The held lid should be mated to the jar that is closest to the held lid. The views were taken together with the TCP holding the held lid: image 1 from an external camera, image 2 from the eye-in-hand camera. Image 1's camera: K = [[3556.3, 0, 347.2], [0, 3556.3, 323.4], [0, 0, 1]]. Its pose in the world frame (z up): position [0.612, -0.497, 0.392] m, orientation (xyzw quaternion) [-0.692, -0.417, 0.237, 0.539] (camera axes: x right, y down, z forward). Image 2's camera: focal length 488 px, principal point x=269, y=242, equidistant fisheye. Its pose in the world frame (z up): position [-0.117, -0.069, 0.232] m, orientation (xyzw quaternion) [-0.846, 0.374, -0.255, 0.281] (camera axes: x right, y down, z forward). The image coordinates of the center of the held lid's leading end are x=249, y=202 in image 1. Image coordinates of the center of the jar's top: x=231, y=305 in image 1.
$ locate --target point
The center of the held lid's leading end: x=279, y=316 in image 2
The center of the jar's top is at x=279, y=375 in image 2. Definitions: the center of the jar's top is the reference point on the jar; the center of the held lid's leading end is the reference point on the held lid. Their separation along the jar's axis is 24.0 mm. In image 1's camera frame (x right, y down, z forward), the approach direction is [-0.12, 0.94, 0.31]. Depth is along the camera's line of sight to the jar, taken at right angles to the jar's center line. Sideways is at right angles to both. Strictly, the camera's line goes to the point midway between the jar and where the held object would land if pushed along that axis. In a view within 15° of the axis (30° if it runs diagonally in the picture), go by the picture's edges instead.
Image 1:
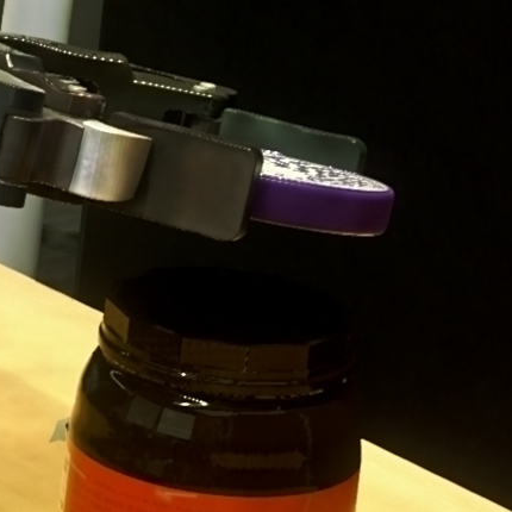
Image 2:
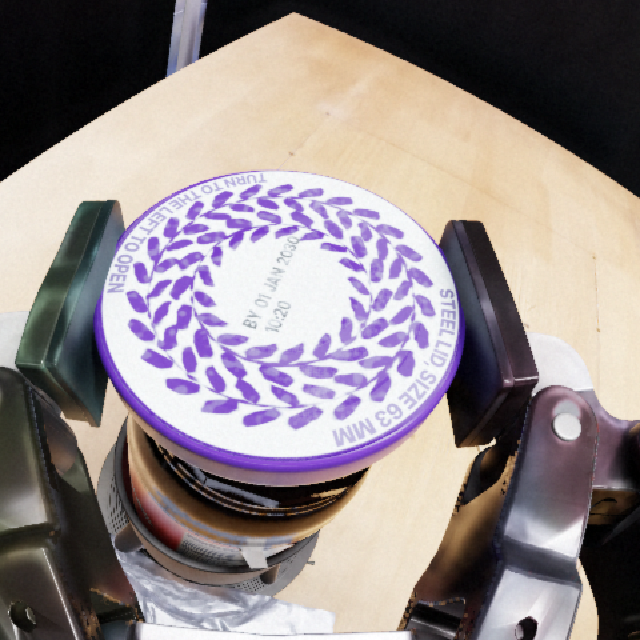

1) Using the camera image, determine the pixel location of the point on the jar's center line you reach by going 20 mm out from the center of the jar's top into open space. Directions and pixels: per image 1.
x=240, y=224
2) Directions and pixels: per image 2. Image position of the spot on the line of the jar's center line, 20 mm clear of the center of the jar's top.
x=303, y=329
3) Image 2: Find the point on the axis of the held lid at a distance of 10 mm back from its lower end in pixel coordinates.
x=282, y=282
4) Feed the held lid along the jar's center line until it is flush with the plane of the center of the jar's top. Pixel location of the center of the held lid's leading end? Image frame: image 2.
x=254, y=374
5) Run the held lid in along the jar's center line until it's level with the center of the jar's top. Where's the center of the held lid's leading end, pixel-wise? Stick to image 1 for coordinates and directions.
x=238, y=298
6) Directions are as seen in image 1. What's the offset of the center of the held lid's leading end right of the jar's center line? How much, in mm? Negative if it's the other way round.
1.5
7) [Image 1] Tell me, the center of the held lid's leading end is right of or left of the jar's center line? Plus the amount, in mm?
1.5 mm right
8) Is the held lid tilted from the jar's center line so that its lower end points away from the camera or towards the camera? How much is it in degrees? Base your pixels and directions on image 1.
9.7° towards
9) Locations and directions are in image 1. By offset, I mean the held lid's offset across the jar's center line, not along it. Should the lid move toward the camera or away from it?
toward
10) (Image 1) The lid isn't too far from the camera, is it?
Yes, it is.
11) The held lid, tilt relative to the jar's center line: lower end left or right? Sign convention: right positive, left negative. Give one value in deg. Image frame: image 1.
-5.3
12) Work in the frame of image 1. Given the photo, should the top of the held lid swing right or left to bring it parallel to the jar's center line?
Left
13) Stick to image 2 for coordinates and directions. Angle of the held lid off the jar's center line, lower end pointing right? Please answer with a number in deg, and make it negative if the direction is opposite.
10.7
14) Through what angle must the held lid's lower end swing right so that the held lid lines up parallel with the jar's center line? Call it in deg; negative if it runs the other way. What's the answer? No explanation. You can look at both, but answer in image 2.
-10.7
